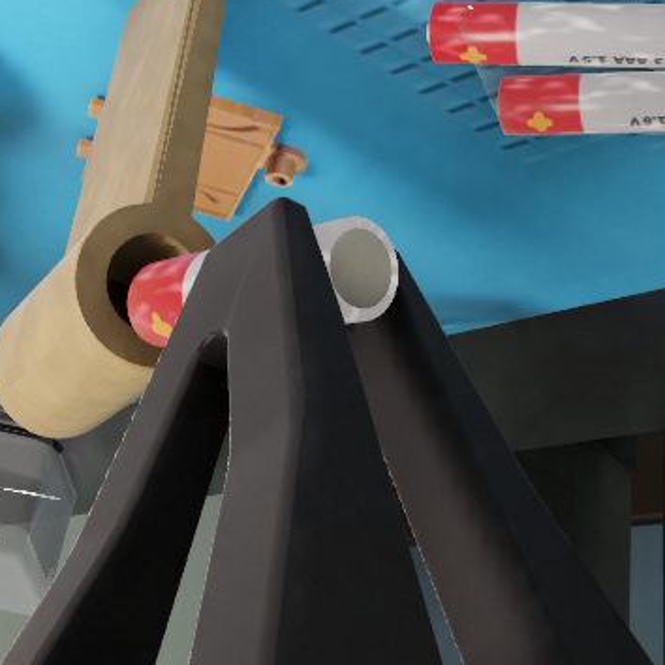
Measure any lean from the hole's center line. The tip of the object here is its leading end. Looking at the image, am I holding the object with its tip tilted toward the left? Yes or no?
Yes
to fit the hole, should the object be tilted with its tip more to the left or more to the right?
right
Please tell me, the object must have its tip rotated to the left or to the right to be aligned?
To the right.
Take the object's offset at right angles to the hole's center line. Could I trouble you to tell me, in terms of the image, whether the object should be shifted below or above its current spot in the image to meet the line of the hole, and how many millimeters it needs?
Above, 4 mm
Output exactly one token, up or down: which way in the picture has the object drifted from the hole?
down
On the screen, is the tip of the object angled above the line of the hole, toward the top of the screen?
Yes
